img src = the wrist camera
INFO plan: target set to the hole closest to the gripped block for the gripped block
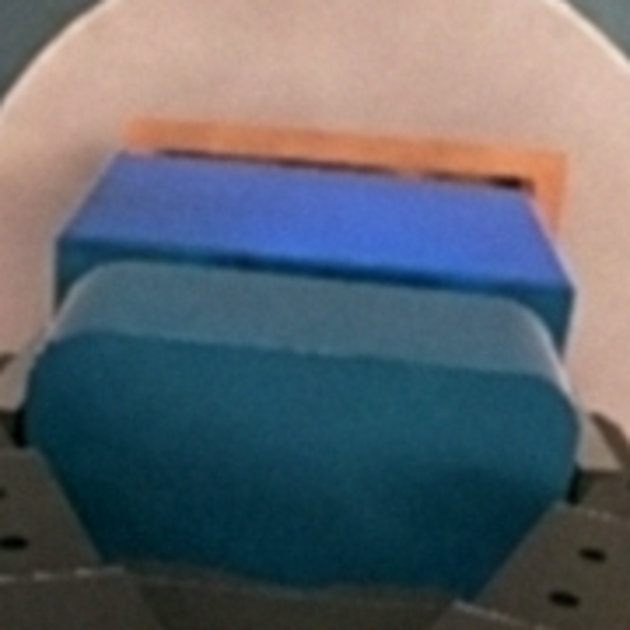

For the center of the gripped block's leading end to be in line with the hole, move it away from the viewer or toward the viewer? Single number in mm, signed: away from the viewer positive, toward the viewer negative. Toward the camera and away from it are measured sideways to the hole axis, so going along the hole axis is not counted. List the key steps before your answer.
Leading end at (302, 360), hole at (330, 338)
Gap along the axis ≈ 18.4 mm
Pushed straight in, it lands at (307, 313)
Its miss has a component of 23.5 px toward the viewer
Scale that way ≈ 5.28 px/mm
Offset = 23.5 / 5.28 = 4.5 mm
So: 4.5

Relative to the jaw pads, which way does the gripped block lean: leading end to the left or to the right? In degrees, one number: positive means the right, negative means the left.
0

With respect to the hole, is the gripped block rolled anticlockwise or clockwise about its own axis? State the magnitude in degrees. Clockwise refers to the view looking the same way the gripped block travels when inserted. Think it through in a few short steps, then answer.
Across its leading end, its midline runs from (106, 340) to (498, 379)
Matched to the hole, that would run from (106, 344) to (498, 374)
So it's rolled about 1° clockwise
So: clockwise, 1°

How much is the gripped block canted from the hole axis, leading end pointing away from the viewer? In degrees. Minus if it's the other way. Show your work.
If it were straight, the gripped block would be seen about 26° from end-on
It's seen about 26° from end-on
Its tail end leans 26 - 26 = 0°
So: 0

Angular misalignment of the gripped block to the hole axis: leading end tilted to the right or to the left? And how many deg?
left, 1°

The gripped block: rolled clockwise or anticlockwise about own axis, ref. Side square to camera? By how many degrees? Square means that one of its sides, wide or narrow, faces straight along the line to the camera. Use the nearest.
clockwise, 1°

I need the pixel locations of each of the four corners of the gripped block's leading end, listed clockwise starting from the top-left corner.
(112, 150), (530, 191), (466, 540), (102, 503)

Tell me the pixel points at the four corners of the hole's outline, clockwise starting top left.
(152, 148), (536, 178), (485, 504), (147, 476)

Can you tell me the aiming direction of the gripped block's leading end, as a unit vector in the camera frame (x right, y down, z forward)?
[0.07, -0.36, 0.93]

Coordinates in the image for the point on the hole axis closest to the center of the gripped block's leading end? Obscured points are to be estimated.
(328, 387)

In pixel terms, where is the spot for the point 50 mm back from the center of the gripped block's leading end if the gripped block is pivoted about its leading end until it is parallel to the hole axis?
(283, 547)

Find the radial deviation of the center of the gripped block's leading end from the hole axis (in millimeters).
6.2 mm
